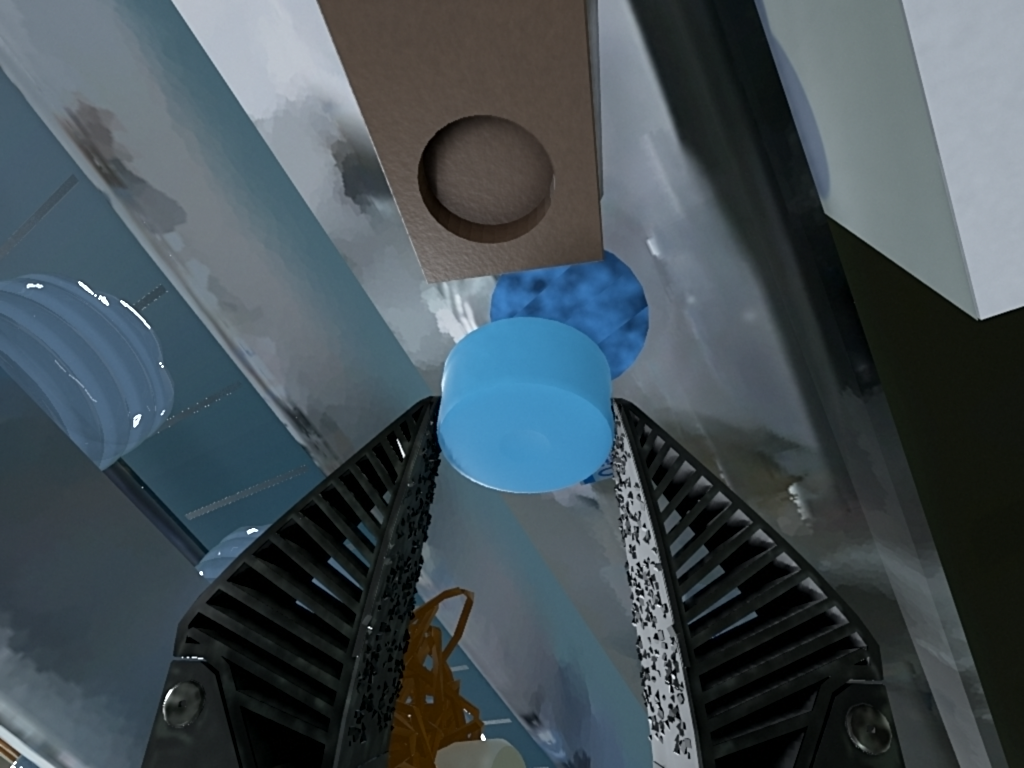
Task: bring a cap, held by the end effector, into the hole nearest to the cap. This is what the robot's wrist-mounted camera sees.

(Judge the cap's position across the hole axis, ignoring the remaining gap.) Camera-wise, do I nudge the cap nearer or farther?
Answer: nearer
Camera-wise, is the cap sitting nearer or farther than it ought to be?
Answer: farther
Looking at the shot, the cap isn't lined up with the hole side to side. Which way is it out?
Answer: Right
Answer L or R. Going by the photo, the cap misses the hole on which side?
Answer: R
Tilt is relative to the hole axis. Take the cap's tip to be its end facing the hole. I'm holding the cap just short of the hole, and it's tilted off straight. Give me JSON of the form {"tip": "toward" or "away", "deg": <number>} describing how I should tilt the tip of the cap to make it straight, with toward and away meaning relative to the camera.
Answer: {"tip": "toward", "deg": 5}
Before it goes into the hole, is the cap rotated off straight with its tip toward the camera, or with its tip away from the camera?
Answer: It's rotated with its tip away from the camera.
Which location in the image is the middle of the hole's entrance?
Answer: (486, 185)
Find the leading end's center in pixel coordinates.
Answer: (526, 383)
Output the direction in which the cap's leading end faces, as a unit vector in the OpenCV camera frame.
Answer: [0.04, -0.70, 0.71]
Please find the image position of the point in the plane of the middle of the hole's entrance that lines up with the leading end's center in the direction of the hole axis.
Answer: (529, 211)
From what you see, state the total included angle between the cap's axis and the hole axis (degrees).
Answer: 5
